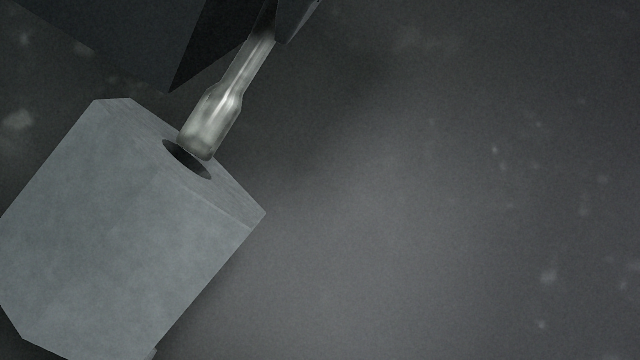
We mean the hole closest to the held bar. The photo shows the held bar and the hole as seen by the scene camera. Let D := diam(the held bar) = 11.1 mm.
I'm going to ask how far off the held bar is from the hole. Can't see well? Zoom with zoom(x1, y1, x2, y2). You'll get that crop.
zoom(110, 0, 340, 230)
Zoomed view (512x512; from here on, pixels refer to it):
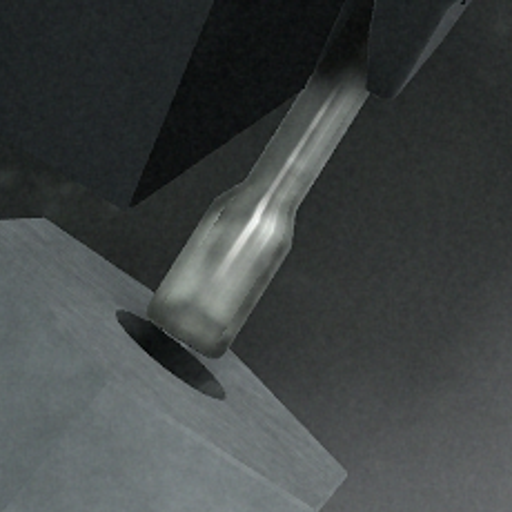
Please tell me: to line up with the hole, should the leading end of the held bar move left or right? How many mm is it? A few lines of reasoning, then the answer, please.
Leading end at (179, 340), hole at (171, 354)
Gap along the axis ≈ 2.1 mm
Pushed straight in, it lands at (168, 353)
Its miss has a component of 2.7 px left
Scale that way ≈ 8.19 px/mm
Offset = 2.7 / 8.19 = 0.3 mm
Answer: right, 0.3 mm
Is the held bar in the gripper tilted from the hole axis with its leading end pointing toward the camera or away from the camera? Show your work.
If it were straight, the held bar would be seen about 79° from end-on
It's seen about 91° from end-on
Its back end leans 91 - 79 = 12° away from the camera, so its leading end points toward the camera
Answer: toward
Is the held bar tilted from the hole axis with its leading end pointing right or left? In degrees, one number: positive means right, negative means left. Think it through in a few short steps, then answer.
Leading end at (179, 340)
30 mm back along its center line: (308, 135)
If it were straight, that would be at (333, 151)
The difference has a component of 30.5 px left
At about 8.25 px/mm, that's 30.5 / 8.25 = 3.7 mm
Its back end leans asin(3.7 / 30) = 7° that way, so its leading end points right
Answer: 7
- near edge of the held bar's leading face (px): (178, 339)
